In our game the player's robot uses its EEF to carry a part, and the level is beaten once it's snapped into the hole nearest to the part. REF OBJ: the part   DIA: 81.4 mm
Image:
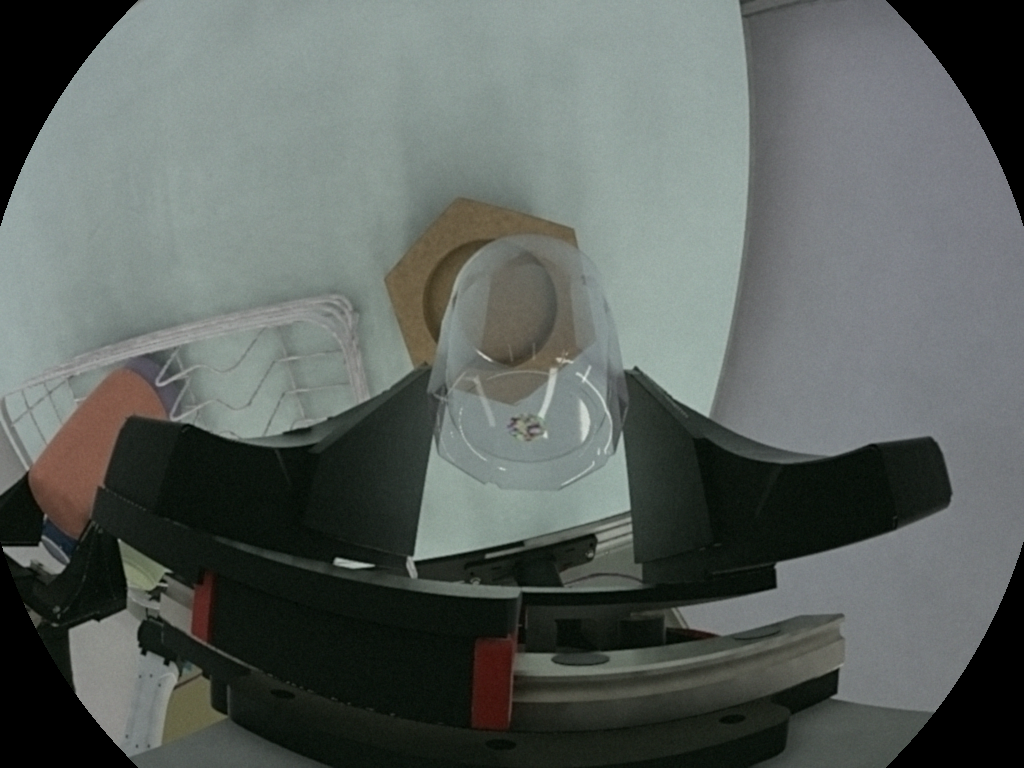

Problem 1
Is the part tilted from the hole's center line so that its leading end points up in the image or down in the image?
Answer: up
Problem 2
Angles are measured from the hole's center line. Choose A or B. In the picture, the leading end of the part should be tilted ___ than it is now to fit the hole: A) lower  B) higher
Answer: A
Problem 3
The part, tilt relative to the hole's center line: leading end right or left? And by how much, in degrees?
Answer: left, 1°
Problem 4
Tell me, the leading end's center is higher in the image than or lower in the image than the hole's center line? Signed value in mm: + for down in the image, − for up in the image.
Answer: -7.9
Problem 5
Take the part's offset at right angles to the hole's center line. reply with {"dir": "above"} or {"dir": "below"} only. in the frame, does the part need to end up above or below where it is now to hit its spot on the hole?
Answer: {"dir": "below"}
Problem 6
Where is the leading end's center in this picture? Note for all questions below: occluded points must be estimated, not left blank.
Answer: x=530, y=308
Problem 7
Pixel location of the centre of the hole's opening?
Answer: x=488, y=307
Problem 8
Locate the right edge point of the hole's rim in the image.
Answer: x=557, y=309
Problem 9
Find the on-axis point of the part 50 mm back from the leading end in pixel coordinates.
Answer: x=528, y=362
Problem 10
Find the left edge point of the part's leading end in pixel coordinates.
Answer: x=453, y=308
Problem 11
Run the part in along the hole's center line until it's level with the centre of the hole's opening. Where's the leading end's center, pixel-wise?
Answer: x=532, y=295
